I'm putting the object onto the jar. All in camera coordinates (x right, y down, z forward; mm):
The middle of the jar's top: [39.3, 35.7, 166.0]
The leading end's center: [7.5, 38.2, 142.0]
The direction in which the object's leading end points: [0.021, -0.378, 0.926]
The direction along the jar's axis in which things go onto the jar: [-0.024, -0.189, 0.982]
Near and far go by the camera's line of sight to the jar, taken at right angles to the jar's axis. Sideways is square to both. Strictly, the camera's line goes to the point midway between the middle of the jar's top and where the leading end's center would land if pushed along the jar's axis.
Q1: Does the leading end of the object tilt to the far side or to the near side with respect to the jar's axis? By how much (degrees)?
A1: near side, 10°

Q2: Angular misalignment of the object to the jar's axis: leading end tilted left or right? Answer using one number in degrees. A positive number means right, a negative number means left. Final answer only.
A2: 7

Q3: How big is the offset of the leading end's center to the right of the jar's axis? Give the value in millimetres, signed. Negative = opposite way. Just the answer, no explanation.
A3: -29.1

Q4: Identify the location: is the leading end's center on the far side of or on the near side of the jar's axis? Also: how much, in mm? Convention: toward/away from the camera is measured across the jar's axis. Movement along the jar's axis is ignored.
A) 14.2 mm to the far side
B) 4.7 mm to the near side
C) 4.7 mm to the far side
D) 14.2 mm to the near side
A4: D
